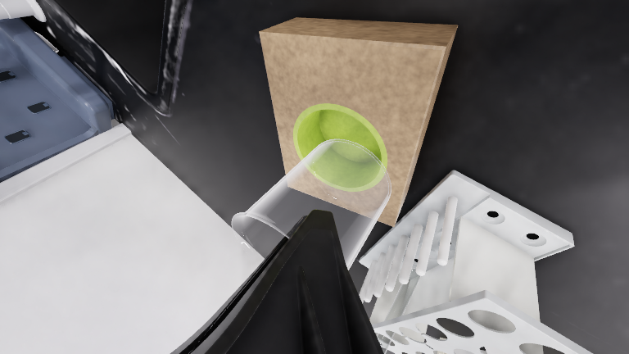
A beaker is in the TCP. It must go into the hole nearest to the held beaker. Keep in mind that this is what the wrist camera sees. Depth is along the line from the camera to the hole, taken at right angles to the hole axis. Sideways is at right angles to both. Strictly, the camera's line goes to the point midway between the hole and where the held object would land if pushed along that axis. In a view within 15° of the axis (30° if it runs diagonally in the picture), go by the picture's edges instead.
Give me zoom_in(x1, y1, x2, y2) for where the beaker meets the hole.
zoom_in(260, 40, 470, 250)
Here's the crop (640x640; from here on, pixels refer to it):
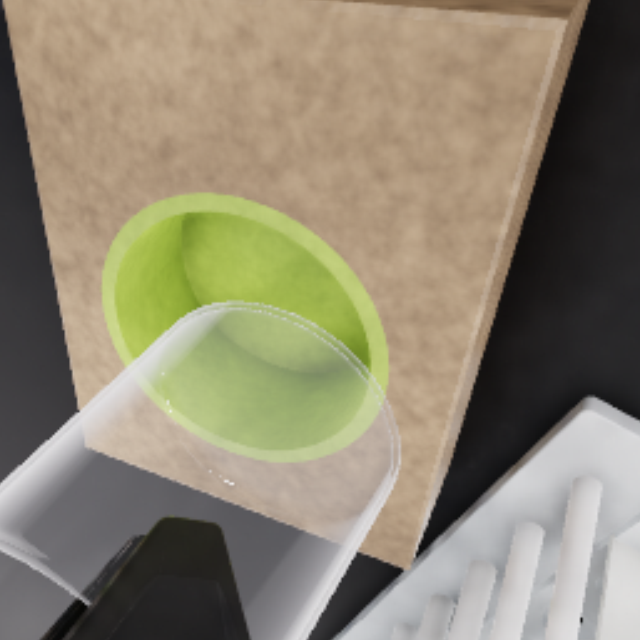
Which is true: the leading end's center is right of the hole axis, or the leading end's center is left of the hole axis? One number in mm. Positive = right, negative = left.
20
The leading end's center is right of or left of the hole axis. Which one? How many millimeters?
Right, 20 mm
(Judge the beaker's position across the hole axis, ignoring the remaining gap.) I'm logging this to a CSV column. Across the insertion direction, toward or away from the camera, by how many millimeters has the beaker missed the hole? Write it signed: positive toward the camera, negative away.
-9
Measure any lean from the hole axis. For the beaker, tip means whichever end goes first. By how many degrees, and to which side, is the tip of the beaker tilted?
4.1° to the right
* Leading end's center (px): (273, 415)
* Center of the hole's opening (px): (233, 343)
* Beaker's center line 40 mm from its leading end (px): (194, 514)
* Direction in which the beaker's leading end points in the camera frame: [0.55, -0.58, 0.60]
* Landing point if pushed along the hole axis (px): (278, 406)
